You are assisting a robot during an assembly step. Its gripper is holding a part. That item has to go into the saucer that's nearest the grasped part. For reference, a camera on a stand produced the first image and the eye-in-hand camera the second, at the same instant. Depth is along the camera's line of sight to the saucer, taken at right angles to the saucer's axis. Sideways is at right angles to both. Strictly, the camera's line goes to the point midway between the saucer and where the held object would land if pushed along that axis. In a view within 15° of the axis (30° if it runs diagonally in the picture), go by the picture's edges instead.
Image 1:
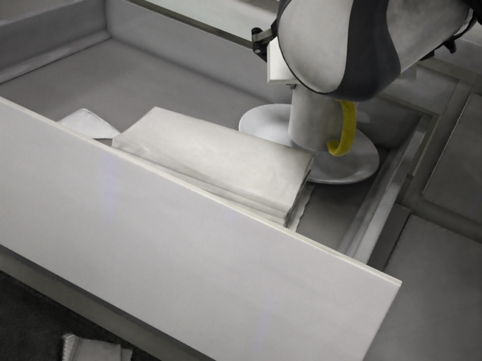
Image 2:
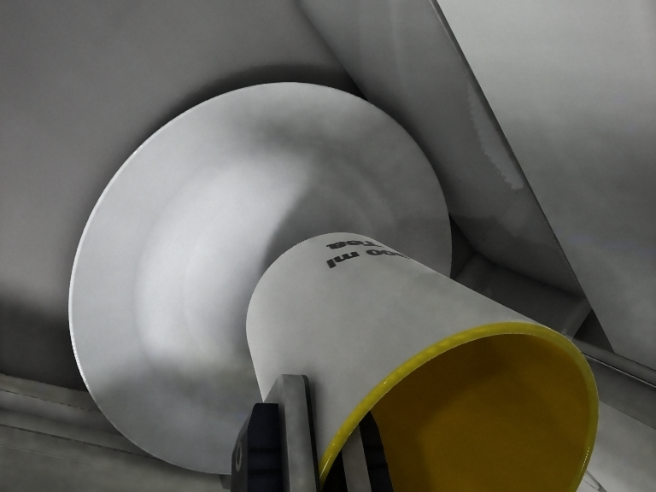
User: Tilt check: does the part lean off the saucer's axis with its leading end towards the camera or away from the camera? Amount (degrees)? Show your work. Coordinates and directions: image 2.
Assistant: If it were straight, the part would be seen about 38° from end-on
It's seen about 32° from end-on
Its tail end leans 38 - 32 = 6° towards the camera, so its leading end points away from the camera
So: 6° away
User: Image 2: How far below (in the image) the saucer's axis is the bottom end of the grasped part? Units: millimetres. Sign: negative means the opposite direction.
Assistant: 0.5
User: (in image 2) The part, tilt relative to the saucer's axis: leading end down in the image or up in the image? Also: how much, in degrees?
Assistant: 7° up
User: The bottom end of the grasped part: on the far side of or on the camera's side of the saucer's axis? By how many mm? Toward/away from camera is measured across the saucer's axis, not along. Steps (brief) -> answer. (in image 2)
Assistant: Image 2: leading end at x=332, y=315, saucer at x=308, y=295
Image 1: leading end at x=318, y=134, saucer at x=309, y=139
Let g be the gap along the axis, d the offset away from image 2's camera, and s the offset downward in image 2
s ≈ 0.5 mm
In image 2 it looks 14.6 mm out along the axis: 0.55 g + 0.84 d = 14.6
In image 1 it looks 9.6 mm out along the axis: 0.88 g - 0.08 d - 0.47 s = 9.6
Solving: g = 12.0 mm, d = 9.5 mm
So: 9.5 mm to the far side
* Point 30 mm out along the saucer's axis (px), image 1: x=316, y=120
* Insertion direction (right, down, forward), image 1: [-0.21, 0.80, 0.56]
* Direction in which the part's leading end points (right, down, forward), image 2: [-0.33, -0.25, 0.91]
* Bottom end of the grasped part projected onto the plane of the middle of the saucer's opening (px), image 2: x=320, y=305
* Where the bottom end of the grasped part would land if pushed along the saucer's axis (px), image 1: x=316, y=142
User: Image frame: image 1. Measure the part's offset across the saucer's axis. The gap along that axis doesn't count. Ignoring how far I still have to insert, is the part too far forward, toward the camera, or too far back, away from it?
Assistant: It's too far forward.
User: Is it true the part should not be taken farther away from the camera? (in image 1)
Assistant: No
